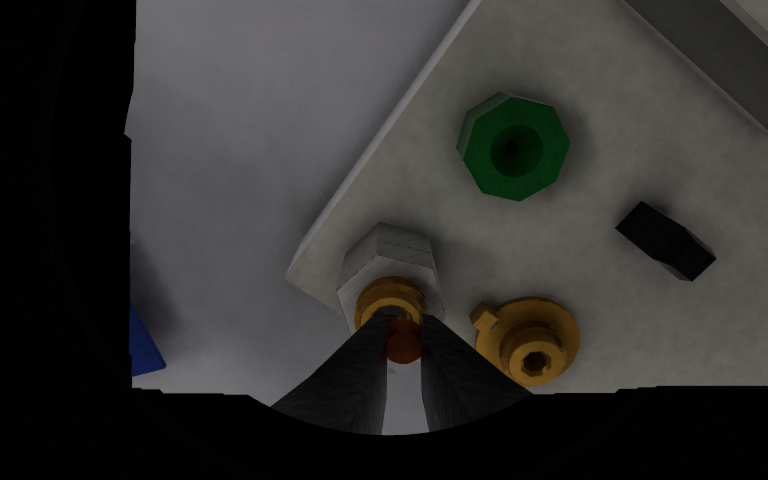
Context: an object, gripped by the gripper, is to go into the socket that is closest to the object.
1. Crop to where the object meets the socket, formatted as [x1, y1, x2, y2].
[340, 260, 450, 370]
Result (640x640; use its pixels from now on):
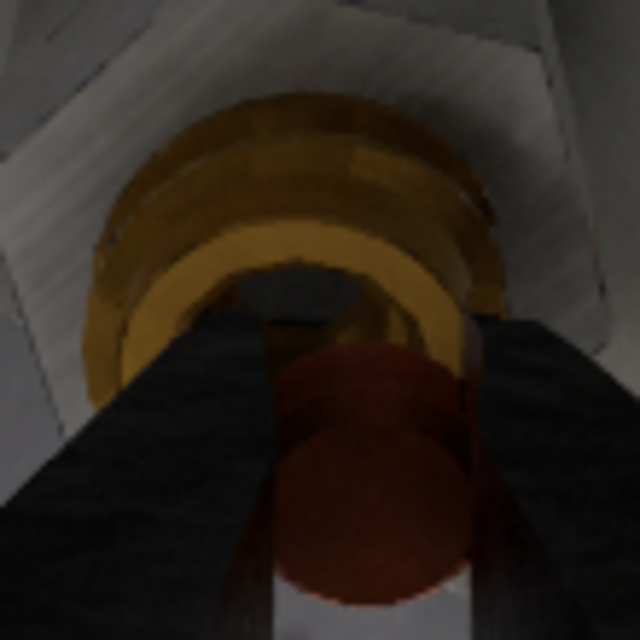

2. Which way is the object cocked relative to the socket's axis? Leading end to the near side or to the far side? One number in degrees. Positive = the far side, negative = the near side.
1

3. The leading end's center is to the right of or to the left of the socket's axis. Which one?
Right

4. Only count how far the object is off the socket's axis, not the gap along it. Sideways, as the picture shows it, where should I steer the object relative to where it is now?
Further left

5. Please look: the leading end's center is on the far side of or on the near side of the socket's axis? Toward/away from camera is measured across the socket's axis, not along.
Near side

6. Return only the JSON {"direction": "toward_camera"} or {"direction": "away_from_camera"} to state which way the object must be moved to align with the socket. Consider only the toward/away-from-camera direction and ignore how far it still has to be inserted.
{"direction": "away_from_camera"}

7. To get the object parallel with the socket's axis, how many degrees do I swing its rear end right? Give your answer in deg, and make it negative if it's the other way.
-1

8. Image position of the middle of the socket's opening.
[298, 379]

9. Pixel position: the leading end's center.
[365, 435]

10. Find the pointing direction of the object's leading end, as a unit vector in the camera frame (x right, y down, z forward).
[0.01, -0.35, 0.94]

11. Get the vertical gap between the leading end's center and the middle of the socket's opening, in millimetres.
14

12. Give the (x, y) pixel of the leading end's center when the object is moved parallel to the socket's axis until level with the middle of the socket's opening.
[361, 287]

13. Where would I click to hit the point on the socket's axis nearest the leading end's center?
[296, 534]
